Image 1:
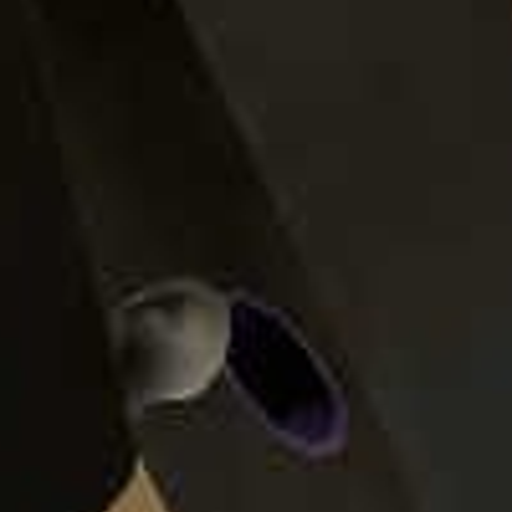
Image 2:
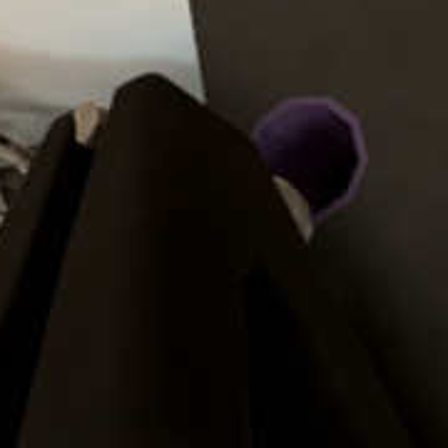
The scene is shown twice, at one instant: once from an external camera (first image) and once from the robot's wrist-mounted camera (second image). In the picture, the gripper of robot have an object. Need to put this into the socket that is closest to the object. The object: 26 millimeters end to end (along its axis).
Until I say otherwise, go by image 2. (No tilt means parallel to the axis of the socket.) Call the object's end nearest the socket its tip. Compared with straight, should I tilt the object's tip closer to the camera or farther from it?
Farther from the camera.
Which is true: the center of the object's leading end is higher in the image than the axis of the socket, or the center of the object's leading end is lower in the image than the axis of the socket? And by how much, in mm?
5.7 mm lower
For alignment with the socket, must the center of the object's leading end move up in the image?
Yes
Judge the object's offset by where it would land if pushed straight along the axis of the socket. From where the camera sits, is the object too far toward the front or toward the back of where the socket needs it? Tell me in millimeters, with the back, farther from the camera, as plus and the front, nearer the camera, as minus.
-3.9 mm
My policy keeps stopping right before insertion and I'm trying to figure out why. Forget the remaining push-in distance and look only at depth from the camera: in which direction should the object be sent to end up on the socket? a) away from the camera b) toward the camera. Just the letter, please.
a
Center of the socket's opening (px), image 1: (275,374)
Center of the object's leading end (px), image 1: (204,302)
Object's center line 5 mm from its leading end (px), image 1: (153,357)
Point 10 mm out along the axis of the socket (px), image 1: (152,465)
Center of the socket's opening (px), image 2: (302,158)
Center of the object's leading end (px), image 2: (294,228)
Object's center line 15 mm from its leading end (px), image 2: (181,173)
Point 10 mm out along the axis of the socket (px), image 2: (253,128)
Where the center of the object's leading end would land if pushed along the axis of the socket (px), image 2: (307,235)
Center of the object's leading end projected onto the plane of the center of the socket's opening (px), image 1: (237,279)
